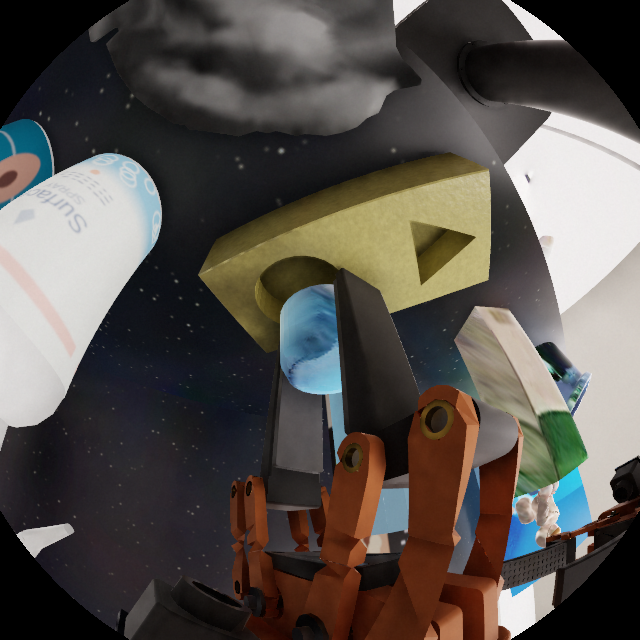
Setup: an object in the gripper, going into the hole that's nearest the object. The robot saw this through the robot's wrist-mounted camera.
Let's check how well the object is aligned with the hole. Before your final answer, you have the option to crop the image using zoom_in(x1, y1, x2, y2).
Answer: zoom_in(200, 240, 400, 440)
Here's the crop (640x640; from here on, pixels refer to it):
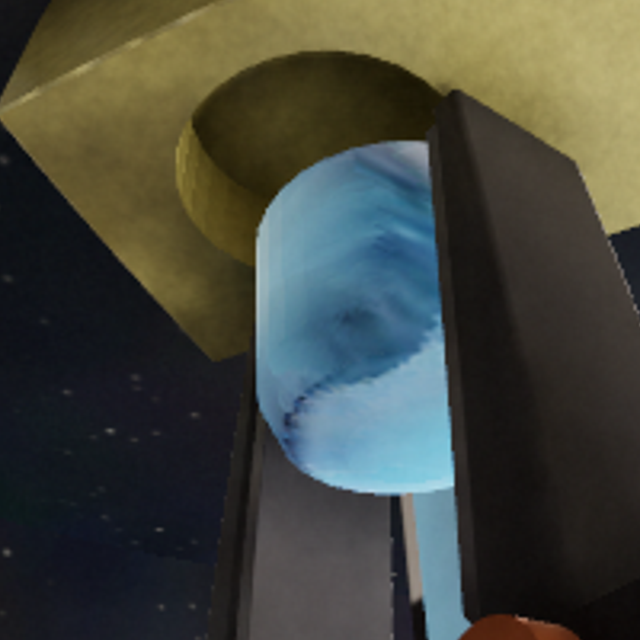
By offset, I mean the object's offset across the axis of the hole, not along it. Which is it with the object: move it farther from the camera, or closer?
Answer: Move it closer to the camera, 10.5 mm.
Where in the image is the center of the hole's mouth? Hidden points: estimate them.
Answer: (323, 178)
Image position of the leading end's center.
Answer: (393, 248)
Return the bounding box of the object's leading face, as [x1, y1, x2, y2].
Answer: [256, 141, 526, 332]
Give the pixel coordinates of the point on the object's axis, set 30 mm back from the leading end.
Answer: (418, 429)
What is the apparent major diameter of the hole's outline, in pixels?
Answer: 295 px
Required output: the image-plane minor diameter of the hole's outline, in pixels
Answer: 227 px
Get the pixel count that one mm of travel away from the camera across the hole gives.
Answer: 5.6
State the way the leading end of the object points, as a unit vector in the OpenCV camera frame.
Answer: [-0.10, -0.72, 0.68]
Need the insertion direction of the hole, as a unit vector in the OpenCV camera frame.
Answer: [-0.07, -0.71, 0.70]
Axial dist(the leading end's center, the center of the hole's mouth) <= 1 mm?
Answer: No
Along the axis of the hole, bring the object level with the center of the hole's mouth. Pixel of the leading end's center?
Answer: (390, 228)
